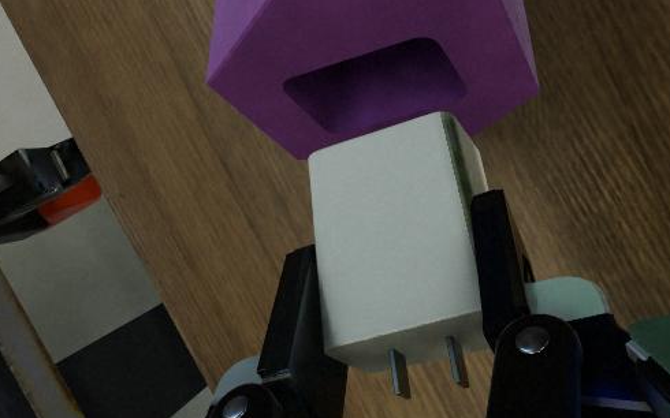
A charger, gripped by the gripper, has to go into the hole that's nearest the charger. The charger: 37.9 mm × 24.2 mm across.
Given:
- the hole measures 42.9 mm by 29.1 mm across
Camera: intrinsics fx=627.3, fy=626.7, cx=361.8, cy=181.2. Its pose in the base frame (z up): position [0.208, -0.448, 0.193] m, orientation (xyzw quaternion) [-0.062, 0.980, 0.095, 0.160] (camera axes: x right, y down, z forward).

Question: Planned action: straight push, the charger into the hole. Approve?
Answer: Not yet. Swing the charger's tail end 4.8° left and 5.5° away from the camera, pivoting on its leading end. Move the charger 4.0 mm left. Then push it straight in.
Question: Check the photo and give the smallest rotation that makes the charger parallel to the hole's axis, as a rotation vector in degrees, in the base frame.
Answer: [-4, 2, -5]
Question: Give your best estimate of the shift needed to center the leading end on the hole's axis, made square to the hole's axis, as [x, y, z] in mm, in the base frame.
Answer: [3.8, 0.9, 0.8]
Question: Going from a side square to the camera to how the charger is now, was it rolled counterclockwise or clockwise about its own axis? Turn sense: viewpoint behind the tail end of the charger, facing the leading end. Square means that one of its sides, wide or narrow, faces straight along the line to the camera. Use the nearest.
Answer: counterclockwise
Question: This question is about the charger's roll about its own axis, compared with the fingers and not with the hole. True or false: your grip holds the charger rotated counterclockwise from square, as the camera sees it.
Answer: True
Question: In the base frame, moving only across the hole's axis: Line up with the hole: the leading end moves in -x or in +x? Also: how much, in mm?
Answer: 3.8 mm +x
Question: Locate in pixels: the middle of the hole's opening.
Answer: (375, 89)
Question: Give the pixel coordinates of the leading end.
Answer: (394, 154)
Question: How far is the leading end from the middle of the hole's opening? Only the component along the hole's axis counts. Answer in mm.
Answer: 20.1 mm
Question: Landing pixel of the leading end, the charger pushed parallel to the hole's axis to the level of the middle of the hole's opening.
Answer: (390, 88)
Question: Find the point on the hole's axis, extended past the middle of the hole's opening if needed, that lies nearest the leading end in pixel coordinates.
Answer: (377, 156)
